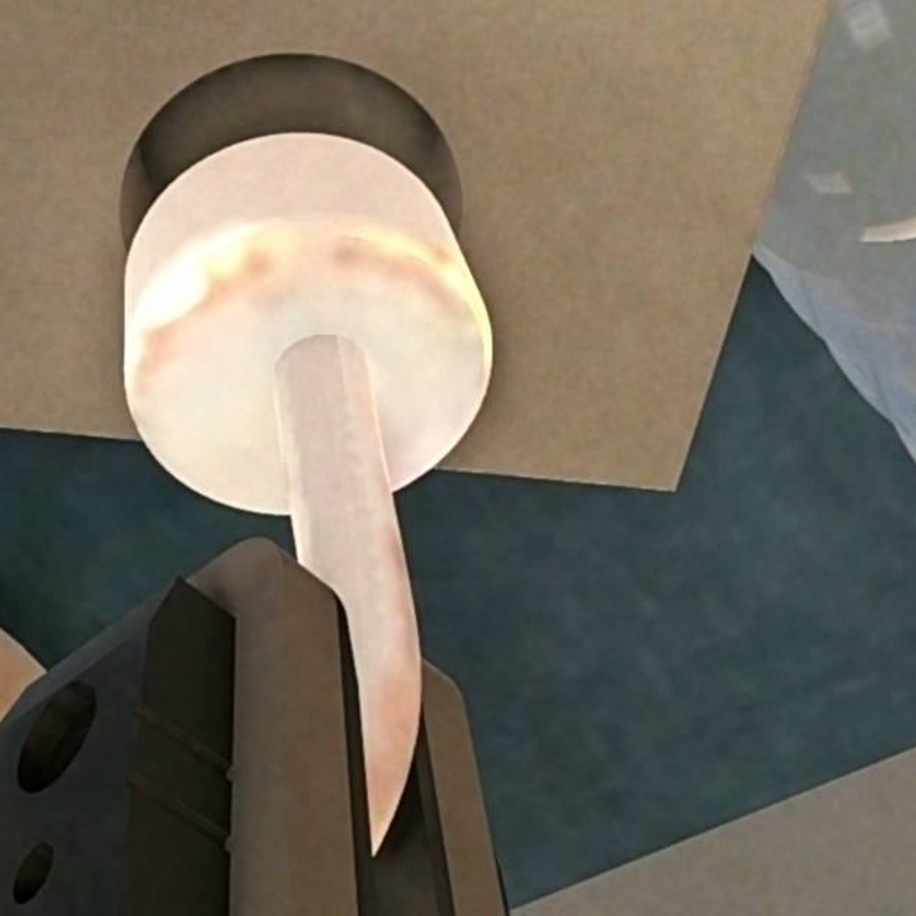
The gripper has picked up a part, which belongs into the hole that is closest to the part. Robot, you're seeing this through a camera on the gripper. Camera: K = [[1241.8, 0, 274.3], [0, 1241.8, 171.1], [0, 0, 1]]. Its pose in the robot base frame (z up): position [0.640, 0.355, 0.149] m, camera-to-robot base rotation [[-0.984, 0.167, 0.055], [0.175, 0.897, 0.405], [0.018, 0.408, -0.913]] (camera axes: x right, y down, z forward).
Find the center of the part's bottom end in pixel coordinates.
(290, 271)
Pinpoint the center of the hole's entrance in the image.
(291, 215)
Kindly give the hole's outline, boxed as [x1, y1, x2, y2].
[119, 53, 461, 360]
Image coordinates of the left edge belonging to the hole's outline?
(120, 226)
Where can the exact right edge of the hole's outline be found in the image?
(462, 204)
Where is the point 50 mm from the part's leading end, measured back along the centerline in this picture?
(379, 734)
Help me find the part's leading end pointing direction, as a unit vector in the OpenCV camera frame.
[-0.10, -0.48, 0.87]
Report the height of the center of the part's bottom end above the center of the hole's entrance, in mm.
2.4 mm
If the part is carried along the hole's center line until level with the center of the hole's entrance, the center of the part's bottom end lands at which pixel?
(289, 259)
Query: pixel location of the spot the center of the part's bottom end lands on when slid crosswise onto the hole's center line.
(291, 227)
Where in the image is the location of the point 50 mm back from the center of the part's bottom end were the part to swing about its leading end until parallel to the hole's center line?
(315, 689)
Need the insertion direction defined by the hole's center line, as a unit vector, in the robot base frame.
[0.00, 0.00, -1.00]
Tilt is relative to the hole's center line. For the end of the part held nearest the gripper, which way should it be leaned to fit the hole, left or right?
left
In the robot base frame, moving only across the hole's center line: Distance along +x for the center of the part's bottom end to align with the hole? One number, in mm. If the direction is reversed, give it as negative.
-1.0
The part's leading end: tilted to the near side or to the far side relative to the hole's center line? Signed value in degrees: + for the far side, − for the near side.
-4.9
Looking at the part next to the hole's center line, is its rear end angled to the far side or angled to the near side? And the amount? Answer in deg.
far side, 4.9 deg
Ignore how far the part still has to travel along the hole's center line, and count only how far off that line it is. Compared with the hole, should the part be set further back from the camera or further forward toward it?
Further forward
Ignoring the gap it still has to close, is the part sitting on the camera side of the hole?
No
